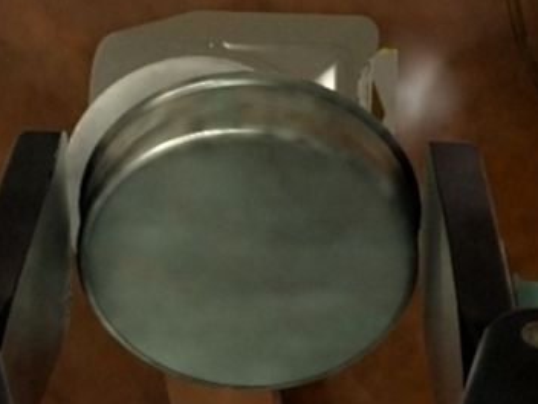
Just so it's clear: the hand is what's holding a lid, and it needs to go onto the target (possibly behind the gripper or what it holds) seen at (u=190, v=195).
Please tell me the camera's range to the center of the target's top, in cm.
20.7 cm
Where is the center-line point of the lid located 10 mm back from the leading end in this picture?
[247, 262]
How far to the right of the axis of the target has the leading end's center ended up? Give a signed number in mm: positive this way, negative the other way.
10.7
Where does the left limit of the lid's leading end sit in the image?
[79, 218]
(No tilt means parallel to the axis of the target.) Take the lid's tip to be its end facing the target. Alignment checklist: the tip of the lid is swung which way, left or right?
left
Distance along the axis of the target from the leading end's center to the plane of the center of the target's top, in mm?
Unclear when looking along the axis: about 7 to 29 mm. A side view would help.
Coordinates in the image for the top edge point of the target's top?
[190, 57]
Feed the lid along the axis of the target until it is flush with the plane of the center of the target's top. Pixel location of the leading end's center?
[265, 191]
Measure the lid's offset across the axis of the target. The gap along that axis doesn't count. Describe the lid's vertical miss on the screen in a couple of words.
Too far up
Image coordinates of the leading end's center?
[249, 212]
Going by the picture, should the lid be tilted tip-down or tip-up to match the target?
tip-down
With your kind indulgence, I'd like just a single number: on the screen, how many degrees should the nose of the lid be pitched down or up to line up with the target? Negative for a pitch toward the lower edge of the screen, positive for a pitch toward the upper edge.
-27°
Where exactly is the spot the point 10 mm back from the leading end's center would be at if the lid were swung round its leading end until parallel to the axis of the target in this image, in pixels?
[237, 227]
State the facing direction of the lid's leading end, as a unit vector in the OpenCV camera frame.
[0.04, -0.52, 0.85]
